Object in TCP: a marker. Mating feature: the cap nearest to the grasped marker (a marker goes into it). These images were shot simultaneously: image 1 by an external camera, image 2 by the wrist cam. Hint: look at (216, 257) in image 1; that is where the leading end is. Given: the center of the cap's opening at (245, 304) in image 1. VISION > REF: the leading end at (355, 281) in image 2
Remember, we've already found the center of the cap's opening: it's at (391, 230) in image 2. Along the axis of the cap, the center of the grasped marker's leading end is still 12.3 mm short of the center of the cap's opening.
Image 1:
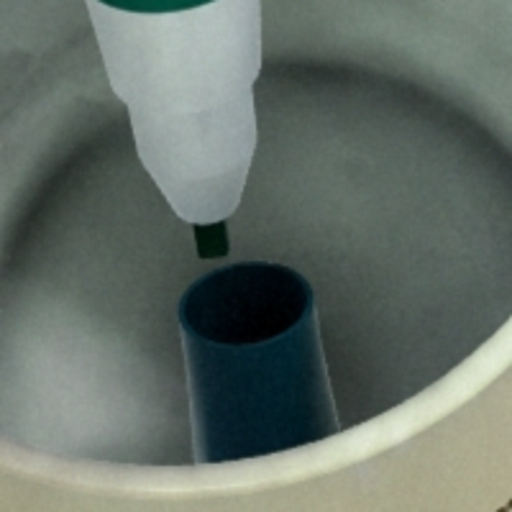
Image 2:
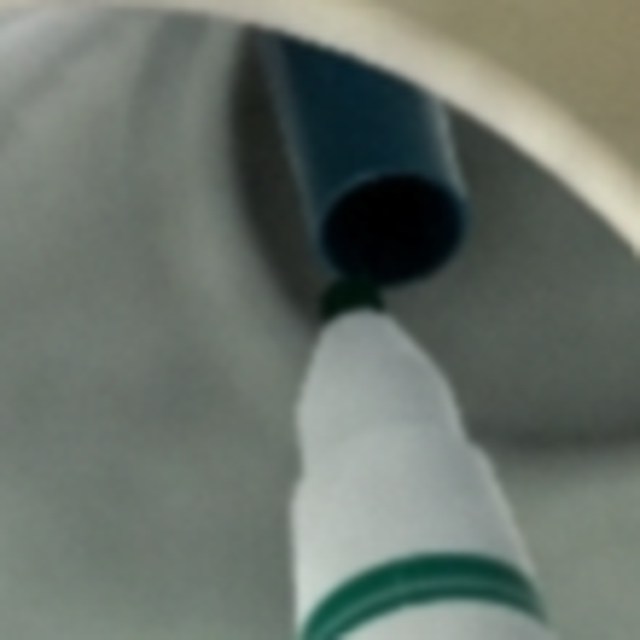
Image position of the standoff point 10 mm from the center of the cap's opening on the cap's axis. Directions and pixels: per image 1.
(234, 230)

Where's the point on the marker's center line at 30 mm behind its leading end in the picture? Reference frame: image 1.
(178, 20)

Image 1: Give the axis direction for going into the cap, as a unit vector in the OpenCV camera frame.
[0.07, 0.78, 0.63]

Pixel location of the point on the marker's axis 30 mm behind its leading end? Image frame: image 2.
(415, 553)

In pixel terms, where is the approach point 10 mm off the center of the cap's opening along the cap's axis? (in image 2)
(409, 302)

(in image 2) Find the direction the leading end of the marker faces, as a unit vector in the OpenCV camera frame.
[-0.14, -0.73, 0.67]

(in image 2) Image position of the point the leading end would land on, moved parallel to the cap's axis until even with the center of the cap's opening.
(335, 191)

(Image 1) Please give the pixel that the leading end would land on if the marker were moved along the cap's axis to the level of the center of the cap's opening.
(230, 348)

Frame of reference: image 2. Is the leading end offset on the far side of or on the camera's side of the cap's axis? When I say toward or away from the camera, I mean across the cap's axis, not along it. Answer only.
camera's side

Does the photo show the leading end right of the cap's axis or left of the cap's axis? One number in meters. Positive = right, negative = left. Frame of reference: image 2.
-0.0041

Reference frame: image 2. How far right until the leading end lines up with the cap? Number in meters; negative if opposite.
0.0041
